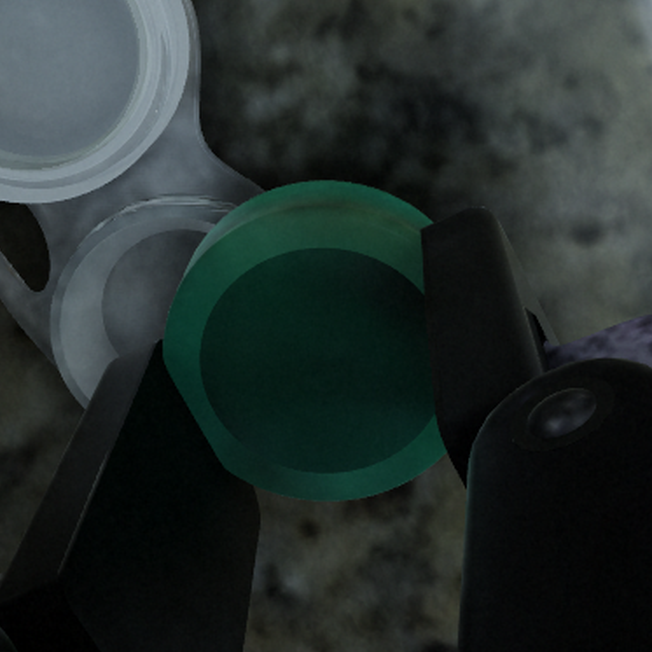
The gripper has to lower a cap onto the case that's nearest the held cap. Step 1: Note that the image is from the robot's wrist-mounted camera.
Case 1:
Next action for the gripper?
Swing the cap's back end 6° toward the camera, pivoting on its leading end. Move the cap 15 mm left and 5 mm away from the camera. Then slide it straight on.
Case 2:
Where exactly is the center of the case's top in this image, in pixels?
(175, 330)
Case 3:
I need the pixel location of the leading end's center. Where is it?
(326, 321)
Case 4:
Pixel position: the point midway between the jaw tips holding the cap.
(343, 374)
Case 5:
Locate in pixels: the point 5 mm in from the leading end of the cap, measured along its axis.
(325, 344)
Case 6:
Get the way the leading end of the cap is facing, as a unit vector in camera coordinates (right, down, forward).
[0.03, -0.26, 0.97]
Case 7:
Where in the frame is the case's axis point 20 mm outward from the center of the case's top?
(141, 412)
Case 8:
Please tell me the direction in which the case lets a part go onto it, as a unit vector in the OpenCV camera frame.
[0.00, -0.16, 0.99]
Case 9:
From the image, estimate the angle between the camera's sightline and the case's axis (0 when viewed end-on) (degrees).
22
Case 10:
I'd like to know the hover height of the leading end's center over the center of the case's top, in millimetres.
2
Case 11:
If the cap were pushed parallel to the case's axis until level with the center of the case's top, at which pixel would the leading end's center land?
(326, 313)
